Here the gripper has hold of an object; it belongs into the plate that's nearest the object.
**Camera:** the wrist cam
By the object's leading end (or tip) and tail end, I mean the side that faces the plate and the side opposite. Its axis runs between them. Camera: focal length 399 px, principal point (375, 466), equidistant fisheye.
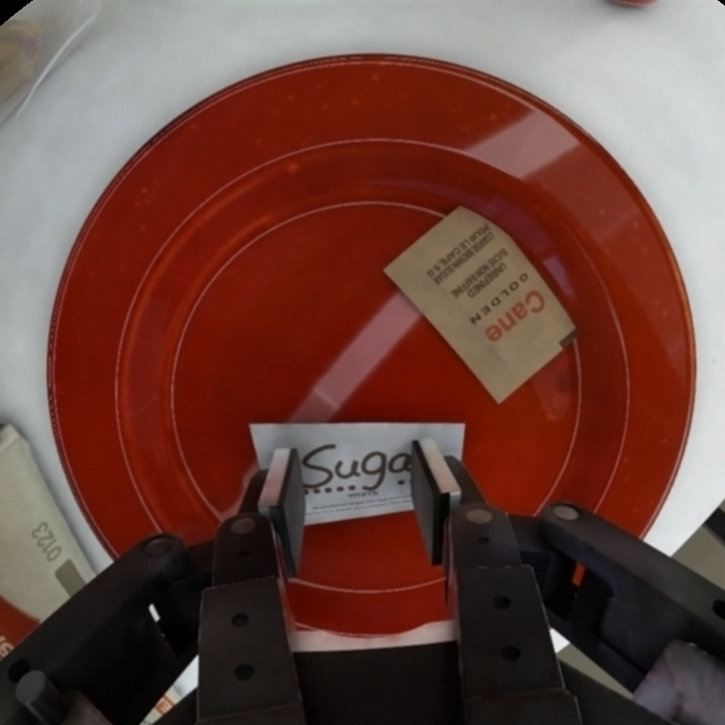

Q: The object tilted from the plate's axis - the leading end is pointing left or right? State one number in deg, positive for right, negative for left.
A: -1

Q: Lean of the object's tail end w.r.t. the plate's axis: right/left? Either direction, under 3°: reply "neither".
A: neither

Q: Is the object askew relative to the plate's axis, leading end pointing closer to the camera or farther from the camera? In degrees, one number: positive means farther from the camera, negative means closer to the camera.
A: -12

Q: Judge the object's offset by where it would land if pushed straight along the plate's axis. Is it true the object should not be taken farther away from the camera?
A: Yes

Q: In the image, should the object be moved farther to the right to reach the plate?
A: Yes

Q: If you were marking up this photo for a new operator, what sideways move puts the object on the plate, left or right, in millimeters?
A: Right, 2 mm

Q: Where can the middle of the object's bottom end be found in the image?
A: (359, 472)

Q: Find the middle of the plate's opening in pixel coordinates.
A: (365, 435)

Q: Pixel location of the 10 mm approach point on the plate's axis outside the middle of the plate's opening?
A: (366, 447)

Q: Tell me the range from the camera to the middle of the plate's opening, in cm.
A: 12.8 cm

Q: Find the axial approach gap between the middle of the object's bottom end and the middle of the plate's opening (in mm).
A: 5

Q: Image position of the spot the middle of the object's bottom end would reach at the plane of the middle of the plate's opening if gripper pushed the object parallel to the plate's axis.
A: (359, 465)
